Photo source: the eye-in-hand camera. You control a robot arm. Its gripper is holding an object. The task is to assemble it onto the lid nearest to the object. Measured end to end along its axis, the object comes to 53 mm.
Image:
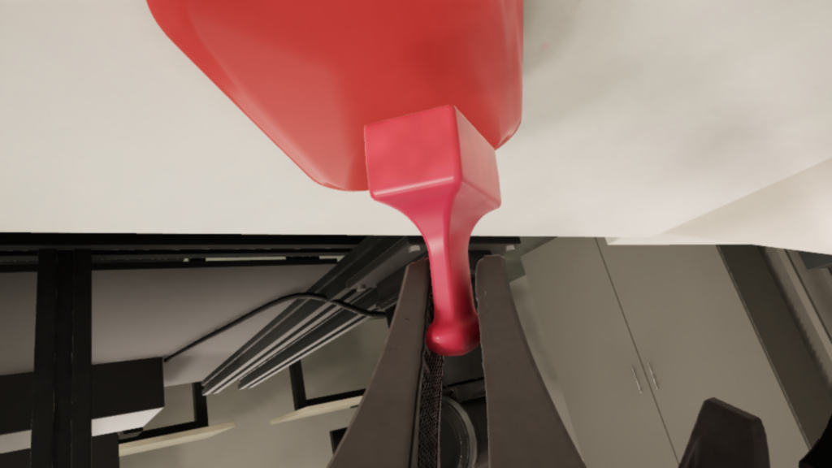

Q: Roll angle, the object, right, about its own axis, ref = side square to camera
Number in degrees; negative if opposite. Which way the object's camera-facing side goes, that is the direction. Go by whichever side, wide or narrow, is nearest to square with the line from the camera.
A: -17

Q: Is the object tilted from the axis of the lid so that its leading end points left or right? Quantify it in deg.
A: Right, 8°

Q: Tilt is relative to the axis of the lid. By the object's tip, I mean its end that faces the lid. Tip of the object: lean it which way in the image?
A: Left

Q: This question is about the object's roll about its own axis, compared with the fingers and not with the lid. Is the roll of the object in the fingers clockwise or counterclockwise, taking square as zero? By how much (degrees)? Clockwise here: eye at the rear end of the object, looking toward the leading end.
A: Counterclockwise, 10°

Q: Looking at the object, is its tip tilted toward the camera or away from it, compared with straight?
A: toward

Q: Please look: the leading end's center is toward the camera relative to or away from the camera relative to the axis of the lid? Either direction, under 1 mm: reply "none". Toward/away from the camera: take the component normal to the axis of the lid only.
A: Toward

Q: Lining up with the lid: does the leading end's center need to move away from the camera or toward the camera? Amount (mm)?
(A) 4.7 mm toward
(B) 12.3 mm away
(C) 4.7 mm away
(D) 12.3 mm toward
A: B

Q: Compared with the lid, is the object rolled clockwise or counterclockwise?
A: Counterclockwise

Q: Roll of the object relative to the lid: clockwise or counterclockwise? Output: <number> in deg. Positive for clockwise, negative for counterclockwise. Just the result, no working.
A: -12
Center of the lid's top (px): x=390, y=97
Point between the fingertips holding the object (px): x=459, y=285
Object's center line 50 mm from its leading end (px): x=458, y=339
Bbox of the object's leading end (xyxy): [361, 102, 495, 163]
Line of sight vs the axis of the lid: 55°
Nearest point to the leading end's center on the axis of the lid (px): x=407, y=168
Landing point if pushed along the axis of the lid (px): x=415, y=61
